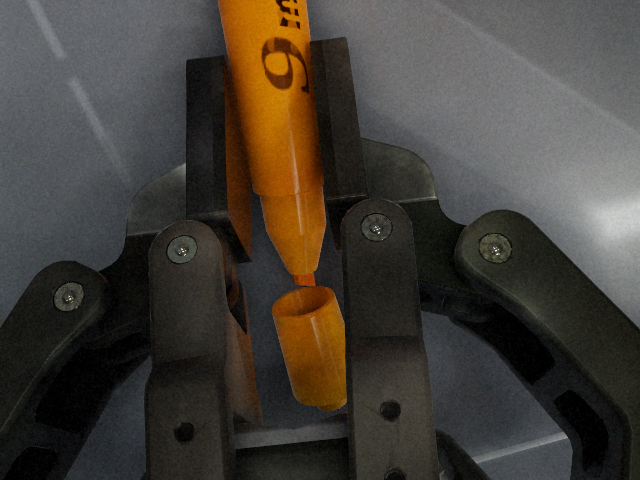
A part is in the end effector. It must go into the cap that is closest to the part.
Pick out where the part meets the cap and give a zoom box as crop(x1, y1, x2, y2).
crop(220, 170, 400, 350)
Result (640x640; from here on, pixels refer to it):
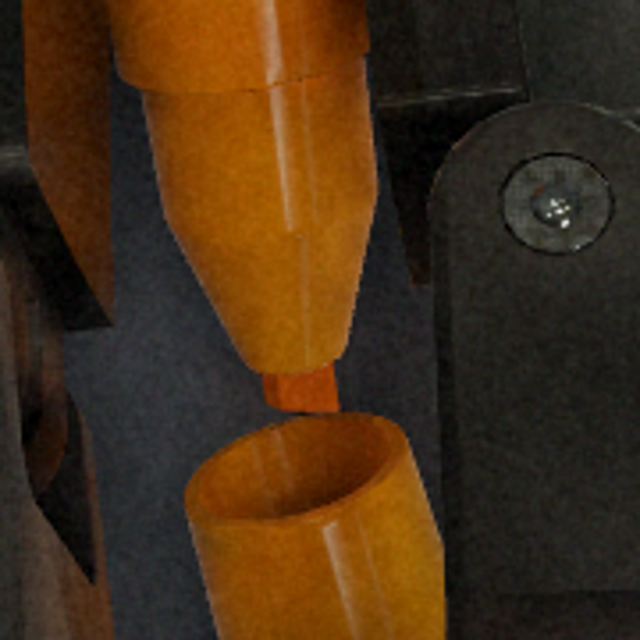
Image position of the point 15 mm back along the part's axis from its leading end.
[280, 211]
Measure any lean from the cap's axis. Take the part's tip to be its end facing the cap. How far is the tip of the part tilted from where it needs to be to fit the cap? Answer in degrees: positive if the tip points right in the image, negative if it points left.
-7°
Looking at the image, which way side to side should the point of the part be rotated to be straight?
Right
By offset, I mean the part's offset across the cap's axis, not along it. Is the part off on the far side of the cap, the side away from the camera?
No
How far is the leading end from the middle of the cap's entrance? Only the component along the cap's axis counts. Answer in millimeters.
4 mm
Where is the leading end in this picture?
[311, 418]
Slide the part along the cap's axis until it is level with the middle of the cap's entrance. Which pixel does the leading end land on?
[326, 470]
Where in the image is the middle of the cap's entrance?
[294, 467]
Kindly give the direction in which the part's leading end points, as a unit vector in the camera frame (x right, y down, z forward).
[0.13, 0.92, 0.37]
